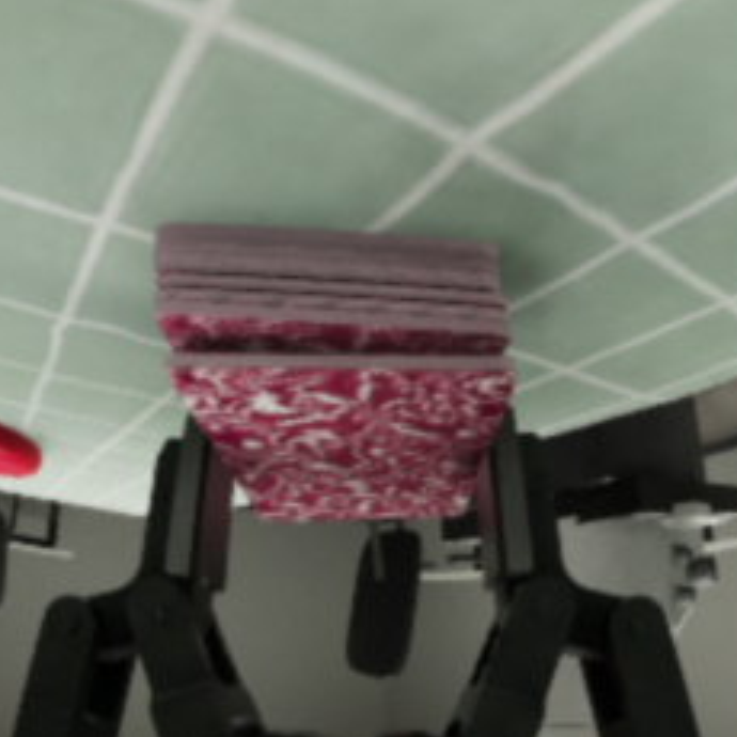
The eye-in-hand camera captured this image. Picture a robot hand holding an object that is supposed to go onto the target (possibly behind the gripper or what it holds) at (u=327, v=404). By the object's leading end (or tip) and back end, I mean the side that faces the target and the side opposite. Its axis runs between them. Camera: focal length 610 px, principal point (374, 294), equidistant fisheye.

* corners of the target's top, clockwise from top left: (146, 309), (520, 326), (424, 451), (222, 443)
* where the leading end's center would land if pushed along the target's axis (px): (351, 409)
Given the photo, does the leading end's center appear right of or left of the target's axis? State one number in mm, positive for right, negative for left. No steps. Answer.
+5.4
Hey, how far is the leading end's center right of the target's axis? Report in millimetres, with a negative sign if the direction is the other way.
+5.4
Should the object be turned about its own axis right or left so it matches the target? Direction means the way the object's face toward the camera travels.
right
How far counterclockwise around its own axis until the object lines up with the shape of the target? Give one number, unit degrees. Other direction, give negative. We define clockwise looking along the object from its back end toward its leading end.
-7.2
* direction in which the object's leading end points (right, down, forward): [0.00, -0.81, 0.59]
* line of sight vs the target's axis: 73.0°
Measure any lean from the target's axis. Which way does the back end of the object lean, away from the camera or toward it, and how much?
Toward the camera, 8.9 degrees.
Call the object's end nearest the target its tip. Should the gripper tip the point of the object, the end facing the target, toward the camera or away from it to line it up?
Toward the camera
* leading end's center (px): (350, 452)
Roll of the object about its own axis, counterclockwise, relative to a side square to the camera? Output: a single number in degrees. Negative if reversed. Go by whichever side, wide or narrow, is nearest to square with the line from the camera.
+4.0
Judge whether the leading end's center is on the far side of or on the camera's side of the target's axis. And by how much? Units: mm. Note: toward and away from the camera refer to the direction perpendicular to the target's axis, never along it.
Can't tell exactly from this view: somewhere between 3.0 mm to the camera's side and 8.0 mm to the far side. A closer look or another angle would help.
